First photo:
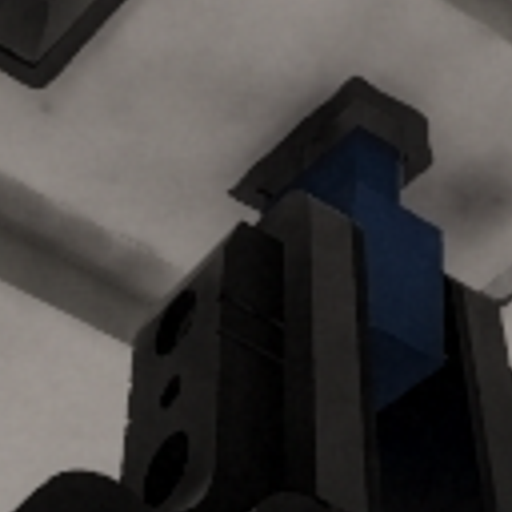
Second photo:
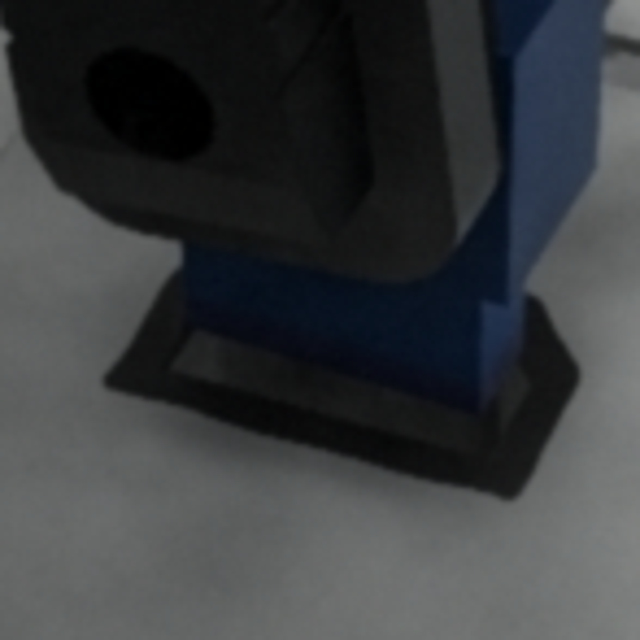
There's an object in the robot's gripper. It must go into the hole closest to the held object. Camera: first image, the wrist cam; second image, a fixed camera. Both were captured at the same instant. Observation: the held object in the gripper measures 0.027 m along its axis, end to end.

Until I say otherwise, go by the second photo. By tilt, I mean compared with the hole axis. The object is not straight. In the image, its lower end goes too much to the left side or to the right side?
left

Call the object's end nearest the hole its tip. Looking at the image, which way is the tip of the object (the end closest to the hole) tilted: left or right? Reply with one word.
left

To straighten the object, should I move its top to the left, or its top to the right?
Top to the left
